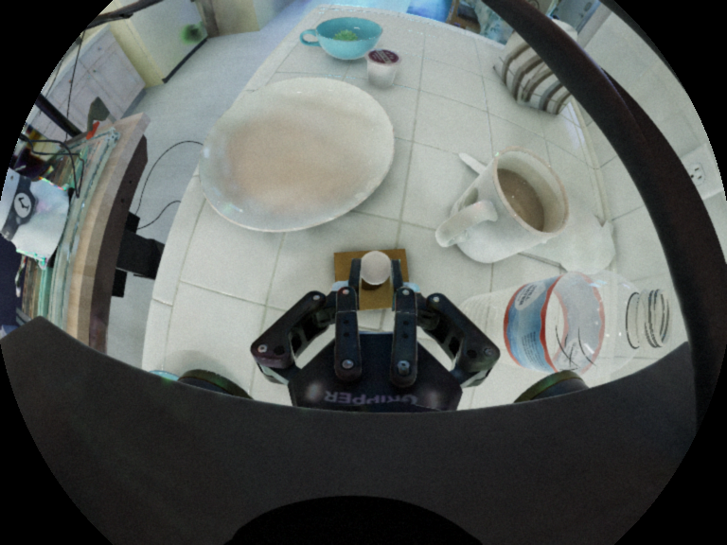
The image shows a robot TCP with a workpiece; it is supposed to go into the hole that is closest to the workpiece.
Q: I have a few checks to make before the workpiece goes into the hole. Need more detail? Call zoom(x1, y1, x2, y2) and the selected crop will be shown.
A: zoom(320, 230, 420, 330)
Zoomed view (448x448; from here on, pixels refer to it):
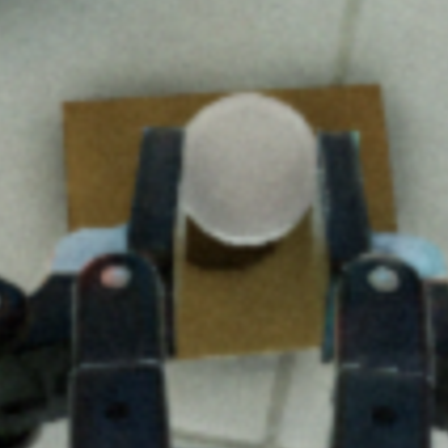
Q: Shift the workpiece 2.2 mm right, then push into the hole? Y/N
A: No. That move goes the wrong way. Swing the workpiece's tail end 4.9 degrees right and 5.9 degrees toward the top of the picture, pivoting on its leading end. Move the workpiece 2.2 mm left. Then push it straight in.
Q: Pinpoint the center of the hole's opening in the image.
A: (221, 196)
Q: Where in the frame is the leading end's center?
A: (246, 173)
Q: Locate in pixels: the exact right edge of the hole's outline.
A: (295, 197)
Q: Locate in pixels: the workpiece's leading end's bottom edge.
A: (246, 244)
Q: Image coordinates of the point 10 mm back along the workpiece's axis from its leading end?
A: (248, 167)
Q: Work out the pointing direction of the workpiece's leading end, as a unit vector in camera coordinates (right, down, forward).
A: [0.02, 0.08, 1.00]
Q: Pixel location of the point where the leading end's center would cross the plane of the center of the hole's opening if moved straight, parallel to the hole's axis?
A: (232, 199)
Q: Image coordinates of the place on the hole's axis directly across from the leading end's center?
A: (234, 170)
